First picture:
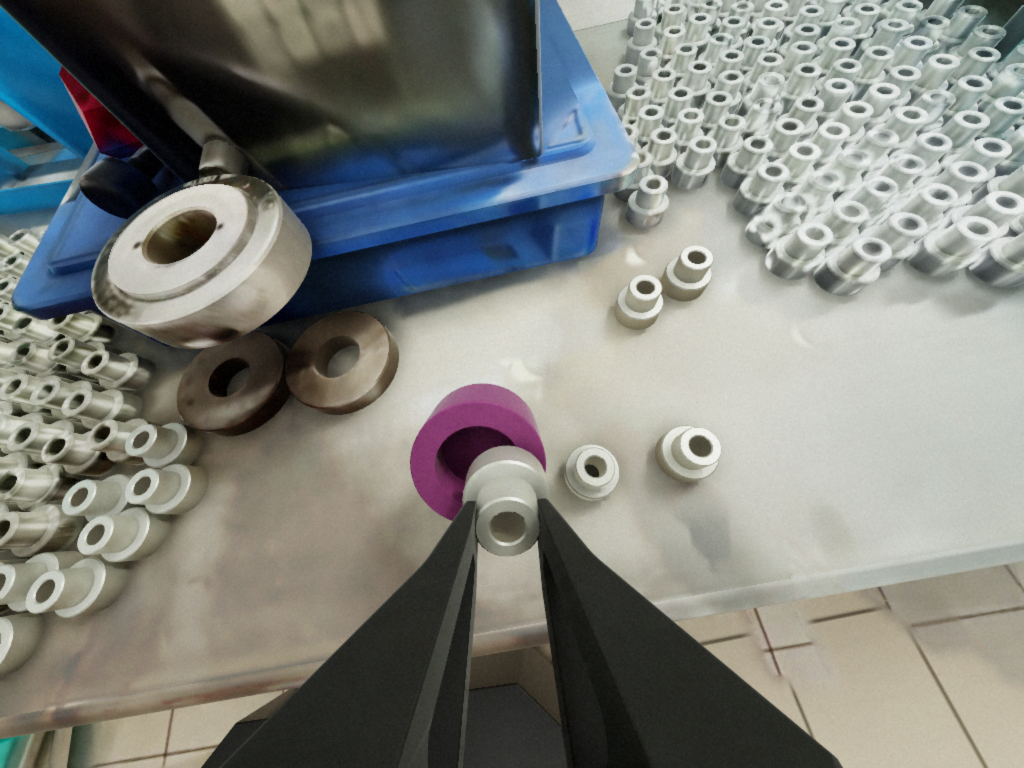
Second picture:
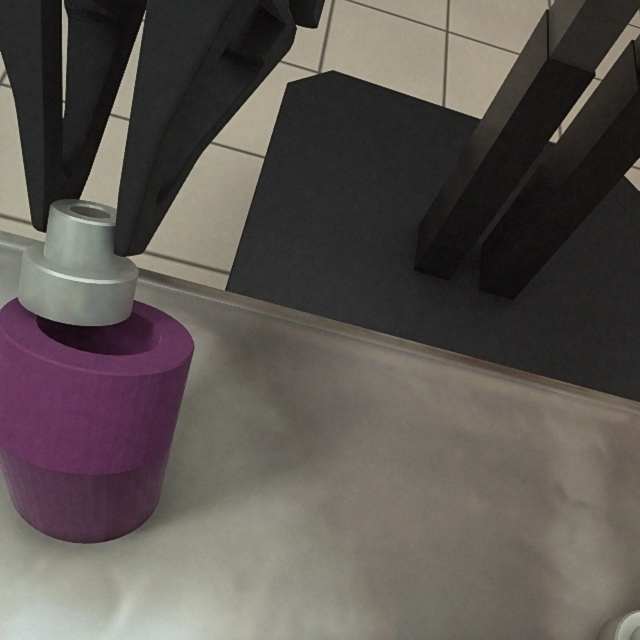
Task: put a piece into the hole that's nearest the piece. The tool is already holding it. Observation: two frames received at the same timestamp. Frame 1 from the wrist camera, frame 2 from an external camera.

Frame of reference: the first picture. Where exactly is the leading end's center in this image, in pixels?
(506, 482)
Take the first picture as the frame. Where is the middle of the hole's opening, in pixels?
(478, 467)
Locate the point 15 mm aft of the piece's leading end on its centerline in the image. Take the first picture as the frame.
(506, 506)
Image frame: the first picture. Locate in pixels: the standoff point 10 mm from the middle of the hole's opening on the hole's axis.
(476, 480)
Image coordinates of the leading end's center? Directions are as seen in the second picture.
(76, 302)
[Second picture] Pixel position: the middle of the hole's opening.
(100, 327)
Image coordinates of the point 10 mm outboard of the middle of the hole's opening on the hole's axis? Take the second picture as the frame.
(107, 292)
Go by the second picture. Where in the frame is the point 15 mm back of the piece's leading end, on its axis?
(84, 250)
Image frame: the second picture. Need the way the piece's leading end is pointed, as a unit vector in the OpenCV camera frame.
[-0.26, 0.90, 0.34]
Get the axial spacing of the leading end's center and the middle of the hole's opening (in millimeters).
2.0
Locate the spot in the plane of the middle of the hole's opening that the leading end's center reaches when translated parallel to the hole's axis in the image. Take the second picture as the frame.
(74, 309)
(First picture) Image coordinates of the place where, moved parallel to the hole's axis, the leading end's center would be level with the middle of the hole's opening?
(505, 480)
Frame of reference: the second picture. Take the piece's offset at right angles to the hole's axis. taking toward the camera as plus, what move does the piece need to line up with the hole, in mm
+8.9 mm
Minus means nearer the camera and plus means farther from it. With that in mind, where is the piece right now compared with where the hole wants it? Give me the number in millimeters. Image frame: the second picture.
+8.9 mm
